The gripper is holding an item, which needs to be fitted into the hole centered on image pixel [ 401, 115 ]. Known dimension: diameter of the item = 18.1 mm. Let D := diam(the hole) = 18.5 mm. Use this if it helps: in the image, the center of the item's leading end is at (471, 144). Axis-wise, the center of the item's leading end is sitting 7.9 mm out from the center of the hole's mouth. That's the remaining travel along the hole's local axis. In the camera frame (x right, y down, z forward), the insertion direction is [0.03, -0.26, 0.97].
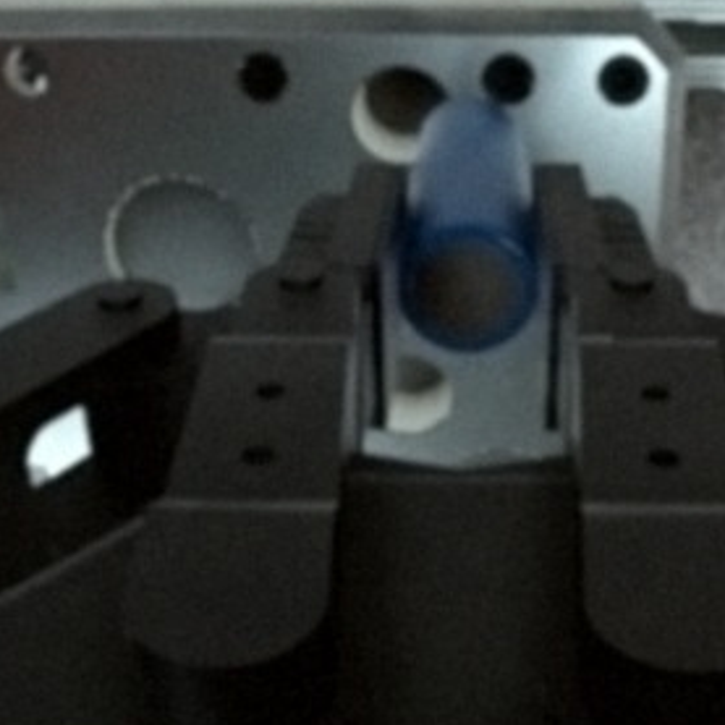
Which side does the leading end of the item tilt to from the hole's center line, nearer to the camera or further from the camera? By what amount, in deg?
Further, 0.8°
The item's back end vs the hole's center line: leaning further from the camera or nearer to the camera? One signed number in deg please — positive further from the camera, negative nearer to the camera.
-0.8
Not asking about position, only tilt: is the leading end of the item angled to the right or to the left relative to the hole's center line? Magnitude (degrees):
Right, 0.2°
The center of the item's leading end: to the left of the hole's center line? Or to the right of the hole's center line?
Right
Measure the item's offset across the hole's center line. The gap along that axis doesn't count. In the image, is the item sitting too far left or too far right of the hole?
Right
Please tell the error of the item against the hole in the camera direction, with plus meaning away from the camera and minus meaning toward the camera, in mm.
+1.4 mm
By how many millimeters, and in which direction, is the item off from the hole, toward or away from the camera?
1.4 mm away from the camera
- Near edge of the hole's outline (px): (407, 66)
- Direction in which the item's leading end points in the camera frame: [0.04, -0.24, 0.97]
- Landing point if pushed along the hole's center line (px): (471, 131)
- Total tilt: 0.8°
